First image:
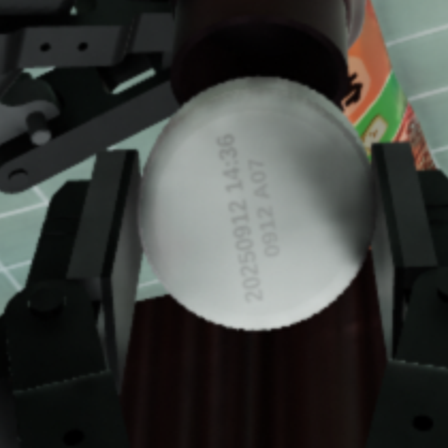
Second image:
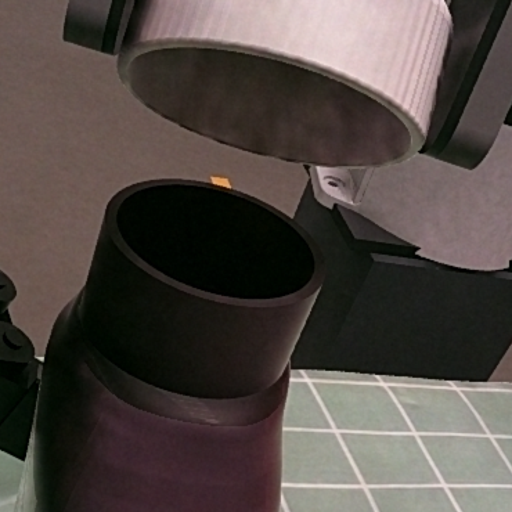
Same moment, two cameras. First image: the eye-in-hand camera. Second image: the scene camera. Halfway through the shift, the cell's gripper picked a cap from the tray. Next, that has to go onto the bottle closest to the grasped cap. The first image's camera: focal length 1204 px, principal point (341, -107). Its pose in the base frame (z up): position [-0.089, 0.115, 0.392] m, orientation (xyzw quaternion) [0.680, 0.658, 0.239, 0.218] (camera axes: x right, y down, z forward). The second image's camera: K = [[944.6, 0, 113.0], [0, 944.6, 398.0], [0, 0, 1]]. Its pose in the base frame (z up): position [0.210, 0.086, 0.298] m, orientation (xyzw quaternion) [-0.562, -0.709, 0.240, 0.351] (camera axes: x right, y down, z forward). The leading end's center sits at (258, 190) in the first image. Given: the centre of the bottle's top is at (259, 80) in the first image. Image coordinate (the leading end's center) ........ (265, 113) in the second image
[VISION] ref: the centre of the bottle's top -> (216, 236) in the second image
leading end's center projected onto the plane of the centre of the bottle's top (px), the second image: (215, 253)
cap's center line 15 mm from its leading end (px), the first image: (257, 210)
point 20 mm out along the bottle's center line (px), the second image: (260, 114)
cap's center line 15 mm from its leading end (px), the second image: (297, 4)
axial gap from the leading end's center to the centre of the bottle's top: 22.3 mm
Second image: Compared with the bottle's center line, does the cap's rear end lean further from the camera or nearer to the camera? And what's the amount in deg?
further, 38°
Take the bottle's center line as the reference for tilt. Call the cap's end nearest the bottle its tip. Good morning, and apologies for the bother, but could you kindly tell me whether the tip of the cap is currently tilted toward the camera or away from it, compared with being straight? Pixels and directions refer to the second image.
Toward
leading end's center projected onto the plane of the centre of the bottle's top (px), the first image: (260, 98)
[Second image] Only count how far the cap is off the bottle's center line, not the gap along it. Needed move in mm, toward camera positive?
-5.1 mm
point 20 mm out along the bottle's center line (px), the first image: (257, 161)
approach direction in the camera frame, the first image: [-0.04, -0.61, 0.79]
